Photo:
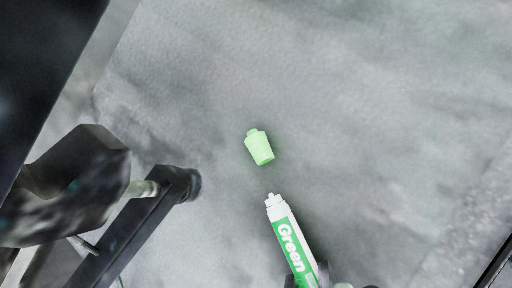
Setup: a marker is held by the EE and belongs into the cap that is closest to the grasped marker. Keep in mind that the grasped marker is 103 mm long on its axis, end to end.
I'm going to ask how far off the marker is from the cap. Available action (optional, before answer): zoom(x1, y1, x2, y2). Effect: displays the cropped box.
zoom(190, 120, 330, 260)
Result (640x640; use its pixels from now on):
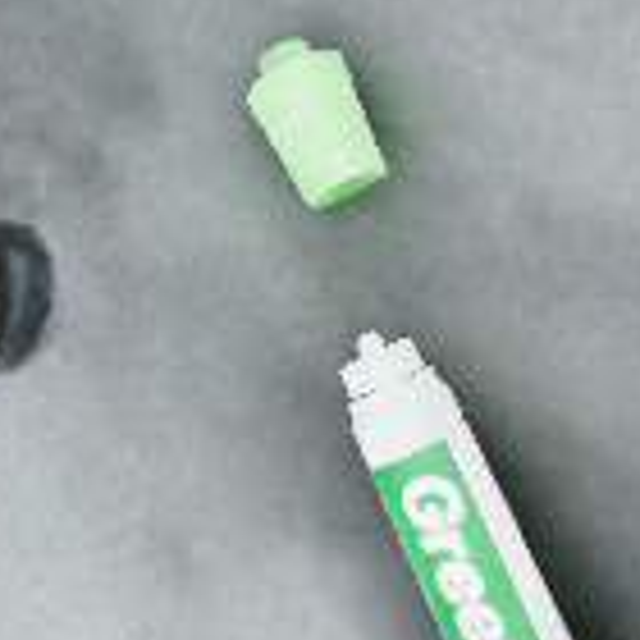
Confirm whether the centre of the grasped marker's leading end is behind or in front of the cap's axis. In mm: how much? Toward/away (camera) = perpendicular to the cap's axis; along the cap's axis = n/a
Can't tell exactly from this view: somewhere between 19 mm in front and 0 mm. A closer look or another angle would help.
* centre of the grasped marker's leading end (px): [365, 334]
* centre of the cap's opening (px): [347, 187]
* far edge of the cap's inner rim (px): [349, 193]
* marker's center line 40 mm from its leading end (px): [474, 568]
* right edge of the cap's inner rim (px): [382, 170]
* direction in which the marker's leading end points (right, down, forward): [-0.41, -0.87, 0.28]
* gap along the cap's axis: 24 mm
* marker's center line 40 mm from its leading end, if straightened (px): [476, 566]
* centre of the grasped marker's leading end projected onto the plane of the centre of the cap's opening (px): [303, 204]
